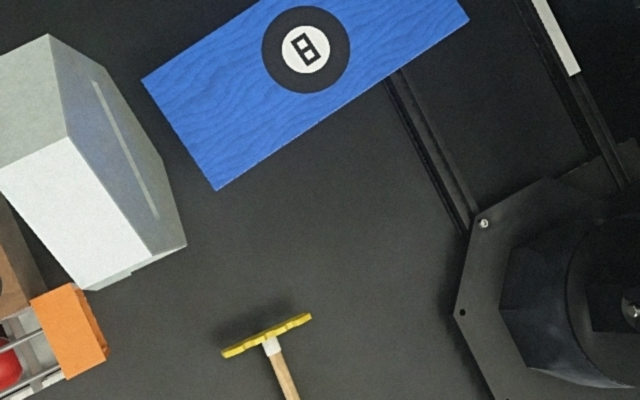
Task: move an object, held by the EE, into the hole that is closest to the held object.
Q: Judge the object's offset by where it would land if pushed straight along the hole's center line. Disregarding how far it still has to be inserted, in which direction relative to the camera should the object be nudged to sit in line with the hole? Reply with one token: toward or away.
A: toward
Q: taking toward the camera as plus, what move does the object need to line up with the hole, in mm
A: +29.6 mm
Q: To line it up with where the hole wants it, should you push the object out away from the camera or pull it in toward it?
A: Pull in
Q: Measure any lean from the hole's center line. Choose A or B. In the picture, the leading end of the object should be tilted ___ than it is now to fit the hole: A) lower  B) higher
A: B
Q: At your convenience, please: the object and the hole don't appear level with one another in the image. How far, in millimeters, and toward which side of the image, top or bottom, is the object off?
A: Toward the bottom, 5.5 mm
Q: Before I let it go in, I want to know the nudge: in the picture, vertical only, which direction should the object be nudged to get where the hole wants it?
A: Up
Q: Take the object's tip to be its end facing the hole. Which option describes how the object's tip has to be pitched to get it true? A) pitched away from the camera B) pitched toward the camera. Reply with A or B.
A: A
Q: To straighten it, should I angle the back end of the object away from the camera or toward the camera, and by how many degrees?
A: Toward the camera, 4 degrees
